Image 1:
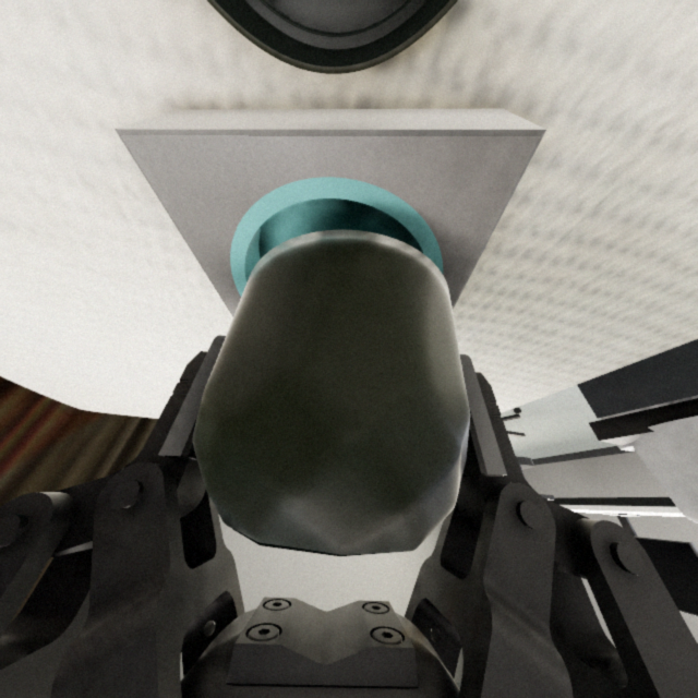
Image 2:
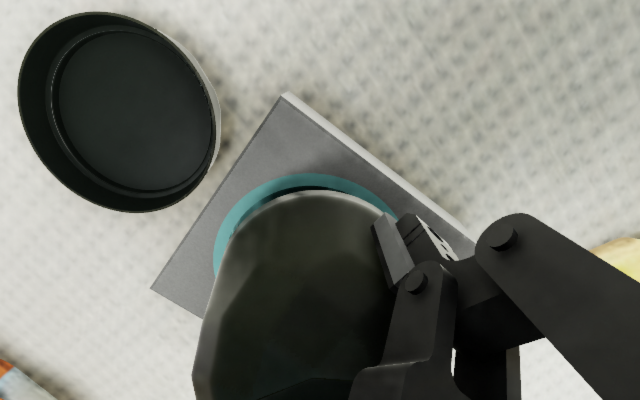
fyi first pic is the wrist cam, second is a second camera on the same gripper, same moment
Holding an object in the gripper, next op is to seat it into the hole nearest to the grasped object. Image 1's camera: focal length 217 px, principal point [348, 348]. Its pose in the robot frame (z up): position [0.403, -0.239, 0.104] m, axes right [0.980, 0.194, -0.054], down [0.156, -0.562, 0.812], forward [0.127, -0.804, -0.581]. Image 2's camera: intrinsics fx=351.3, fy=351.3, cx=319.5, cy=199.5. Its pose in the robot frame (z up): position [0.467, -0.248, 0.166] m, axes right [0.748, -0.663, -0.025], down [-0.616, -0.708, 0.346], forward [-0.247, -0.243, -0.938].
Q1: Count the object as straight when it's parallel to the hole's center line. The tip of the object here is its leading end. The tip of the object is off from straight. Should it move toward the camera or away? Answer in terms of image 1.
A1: away
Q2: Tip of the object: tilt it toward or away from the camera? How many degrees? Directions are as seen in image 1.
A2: Away, 5°
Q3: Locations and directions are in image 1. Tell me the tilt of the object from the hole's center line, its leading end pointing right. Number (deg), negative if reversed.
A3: 0
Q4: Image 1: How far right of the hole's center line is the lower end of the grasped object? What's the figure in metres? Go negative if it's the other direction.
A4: 0.0053
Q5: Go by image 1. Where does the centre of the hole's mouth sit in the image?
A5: [337, 298]
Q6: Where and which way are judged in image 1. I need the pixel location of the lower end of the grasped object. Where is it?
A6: [347, 320]
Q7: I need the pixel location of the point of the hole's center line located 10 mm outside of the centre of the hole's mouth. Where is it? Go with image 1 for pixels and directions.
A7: [335, 314]
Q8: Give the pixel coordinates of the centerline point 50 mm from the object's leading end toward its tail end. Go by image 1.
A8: [335, 457]
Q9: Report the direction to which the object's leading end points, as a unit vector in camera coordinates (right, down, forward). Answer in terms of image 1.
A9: [0.07, -0.86, 0.50]
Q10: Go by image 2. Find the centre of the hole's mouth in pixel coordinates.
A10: [312, 269]
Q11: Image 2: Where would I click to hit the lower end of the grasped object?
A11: [317, 277]
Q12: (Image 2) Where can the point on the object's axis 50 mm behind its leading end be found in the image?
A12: [323, 388]
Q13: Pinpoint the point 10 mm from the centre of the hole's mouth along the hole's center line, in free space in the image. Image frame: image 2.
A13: [310, 281]
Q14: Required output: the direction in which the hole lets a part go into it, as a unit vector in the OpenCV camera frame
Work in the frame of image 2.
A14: [0.03, -0.35, 0.94]
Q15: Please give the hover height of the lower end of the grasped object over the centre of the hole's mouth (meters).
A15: 0.0139 m
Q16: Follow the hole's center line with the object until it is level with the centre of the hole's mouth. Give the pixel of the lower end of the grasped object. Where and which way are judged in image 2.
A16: [318, 260]
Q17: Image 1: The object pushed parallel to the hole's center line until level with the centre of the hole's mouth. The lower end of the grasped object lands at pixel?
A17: [349, 297]
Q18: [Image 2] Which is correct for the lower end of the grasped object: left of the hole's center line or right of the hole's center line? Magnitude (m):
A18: Right, 0.0024 m
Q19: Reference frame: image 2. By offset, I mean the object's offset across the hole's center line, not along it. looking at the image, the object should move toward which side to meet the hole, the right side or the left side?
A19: the left side
